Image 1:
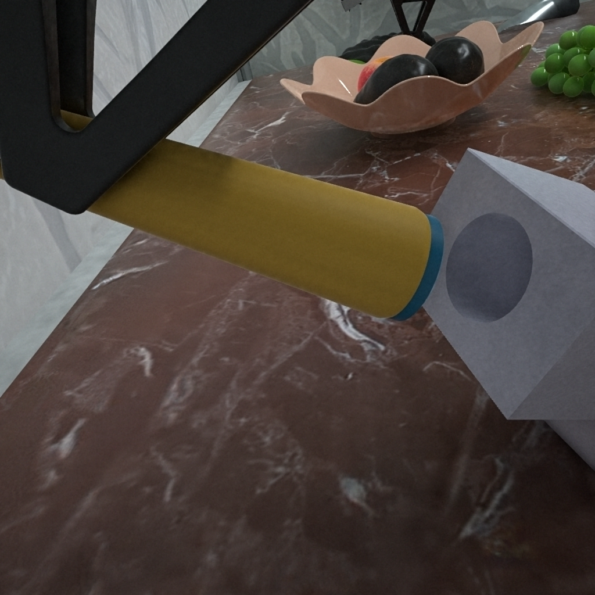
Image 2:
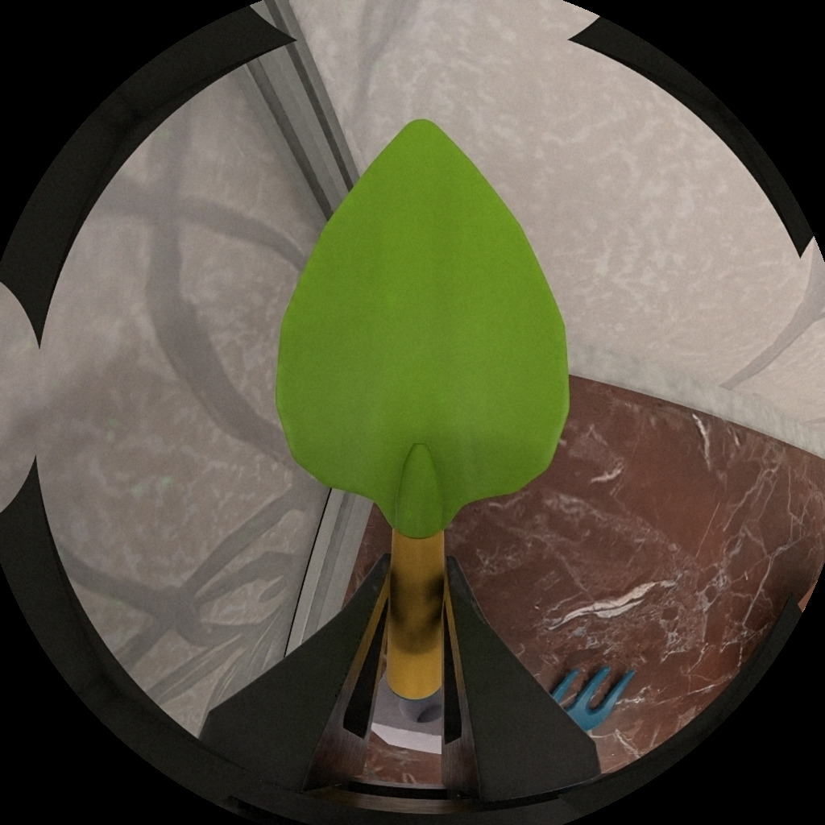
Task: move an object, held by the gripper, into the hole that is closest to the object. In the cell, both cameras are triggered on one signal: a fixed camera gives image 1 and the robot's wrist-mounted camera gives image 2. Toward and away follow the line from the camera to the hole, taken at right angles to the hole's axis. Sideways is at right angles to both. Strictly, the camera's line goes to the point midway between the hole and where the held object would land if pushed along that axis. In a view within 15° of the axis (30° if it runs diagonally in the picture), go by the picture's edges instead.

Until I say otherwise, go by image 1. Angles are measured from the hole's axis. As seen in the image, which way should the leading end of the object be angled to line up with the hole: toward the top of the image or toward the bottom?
top

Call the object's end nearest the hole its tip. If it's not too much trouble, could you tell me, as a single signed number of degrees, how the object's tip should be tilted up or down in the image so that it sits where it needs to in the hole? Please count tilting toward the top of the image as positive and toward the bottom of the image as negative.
+7°

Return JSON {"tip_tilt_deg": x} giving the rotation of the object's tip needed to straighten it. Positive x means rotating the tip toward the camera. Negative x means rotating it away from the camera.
{"tip_tilt_deg": -13}

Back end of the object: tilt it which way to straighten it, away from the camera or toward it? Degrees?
Toward the camera, 13°

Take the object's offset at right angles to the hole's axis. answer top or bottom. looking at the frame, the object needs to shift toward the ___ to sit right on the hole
top

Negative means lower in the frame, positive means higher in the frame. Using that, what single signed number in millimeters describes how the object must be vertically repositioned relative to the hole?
+3.4 mm

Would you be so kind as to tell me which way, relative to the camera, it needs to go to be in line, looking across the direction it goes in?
Toward the camera
